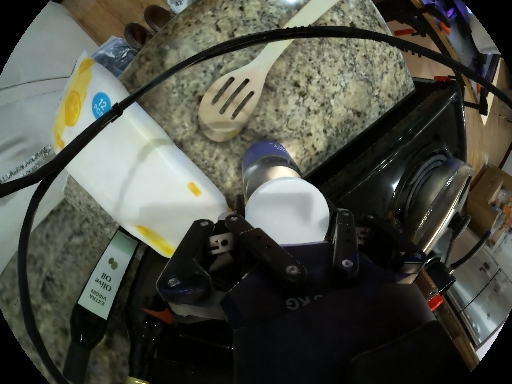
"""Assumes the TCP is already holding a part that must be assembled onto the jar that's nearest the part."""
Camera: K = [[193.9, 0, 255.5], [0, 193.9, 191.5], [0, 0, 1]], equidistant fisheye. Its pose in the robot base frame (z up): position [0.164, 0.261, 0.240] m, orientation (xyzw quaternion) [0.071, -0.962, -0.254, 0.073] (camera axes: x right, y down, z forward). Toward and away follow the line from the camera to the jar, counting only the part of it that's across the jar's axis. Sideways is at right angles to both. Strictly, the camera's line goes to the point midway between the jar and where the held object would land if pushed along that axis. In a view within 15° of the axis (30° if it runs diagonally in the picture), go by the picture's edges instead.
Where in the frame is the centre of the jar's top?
(276, 193)
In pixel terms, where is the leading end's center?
(285, 219)
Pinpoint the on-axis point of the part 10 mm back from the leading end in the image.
(288, 223)
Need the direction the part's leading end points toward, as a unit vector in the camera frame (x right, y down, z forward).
[-0.07, -0.18, 0.98]
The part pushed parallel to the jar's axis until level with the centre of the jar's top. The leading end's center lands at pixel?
(275, 190)
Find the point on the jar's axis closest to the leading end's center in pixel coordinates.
(287, 222)
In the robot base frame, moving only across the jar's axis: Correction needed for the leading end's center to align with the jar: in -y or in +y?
+y
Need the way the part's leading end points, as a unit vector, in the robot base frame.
[-0.09, 0.33, -0.94]
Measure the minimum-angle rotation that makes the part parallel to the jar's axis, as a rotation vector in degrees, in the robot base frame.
[-19, -5, 0]
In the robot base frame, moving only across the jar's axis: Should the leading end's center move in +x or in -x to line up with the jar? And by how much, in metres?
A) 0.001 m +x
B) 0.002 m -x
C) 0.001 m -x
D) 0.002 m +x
B
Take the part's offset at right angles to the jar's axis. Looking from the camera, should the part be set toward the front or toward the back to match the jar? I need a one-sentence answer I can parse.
It should be set toward the back.
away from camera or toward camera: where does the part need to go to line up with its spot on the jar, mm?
away from camera, 4 mm
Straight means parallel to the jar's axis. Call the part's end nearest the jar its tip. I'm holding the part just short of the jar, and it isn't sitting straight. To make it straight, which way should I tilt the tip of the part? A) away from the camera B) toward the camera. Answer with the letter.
B
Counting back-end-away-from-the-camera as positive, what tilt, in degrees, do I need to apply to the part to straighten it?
19 degrees
